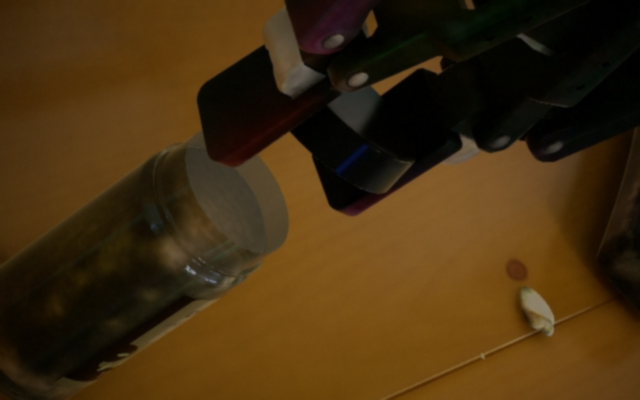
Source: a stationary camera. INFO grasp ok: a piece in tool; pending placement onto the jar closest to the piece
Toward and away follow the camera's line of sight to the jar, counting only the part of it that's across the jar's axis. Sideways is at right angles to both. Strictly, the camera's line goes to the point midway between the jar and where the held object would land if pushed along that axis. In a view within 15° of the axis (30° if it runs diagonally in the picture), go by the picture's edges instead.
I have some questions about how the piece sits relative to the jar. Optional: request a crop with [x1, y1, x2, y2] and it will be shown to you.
[100, 10, 450, 360]
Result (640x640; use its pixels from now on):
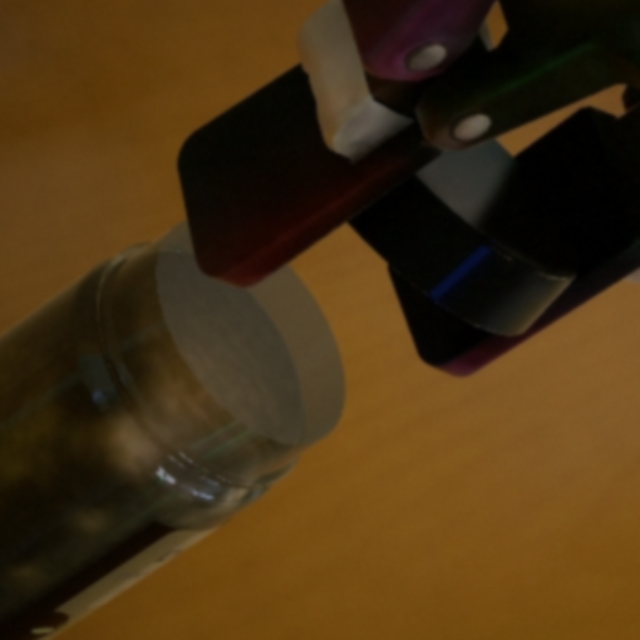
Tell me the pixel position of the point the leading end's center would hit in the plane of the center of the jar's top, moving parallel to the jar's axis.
[244, 332]
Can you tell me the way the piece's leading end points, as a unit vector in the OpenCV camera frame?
[-0.66, 0.69, 0.30]
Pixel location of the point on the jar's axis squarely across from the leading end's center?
[414, 217]
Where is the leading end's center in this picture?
[406, 218]
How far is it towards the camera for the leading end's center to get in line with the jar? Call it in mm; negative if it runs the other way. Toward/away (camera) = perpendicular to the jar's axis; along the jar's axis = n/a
-2
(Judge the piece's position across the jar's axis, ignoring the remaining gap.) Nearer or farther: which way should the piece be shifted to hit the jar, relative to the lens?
Farther
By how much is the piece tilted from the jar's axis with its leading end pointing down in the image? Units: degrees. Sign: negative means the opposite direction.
+11
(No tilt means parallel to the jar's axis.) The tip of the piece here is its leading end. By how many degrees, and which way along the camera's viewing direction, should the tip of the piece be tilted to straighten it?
15° away from the camera
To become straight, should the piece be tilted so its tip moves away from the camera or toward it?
It should be tilted so its tip moves away from the camera.
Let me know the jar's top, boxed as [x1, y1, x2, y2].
[155, 216, 345, 445]
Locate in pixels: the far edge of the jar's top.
[309, 290]
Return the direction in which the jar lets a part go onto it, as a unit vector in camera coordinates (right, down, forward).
[-0.70, 0.48, 0.53]
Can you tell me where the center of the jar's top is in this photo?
[252, 330]
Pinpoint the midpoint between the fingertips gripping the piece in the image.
[311, 277]
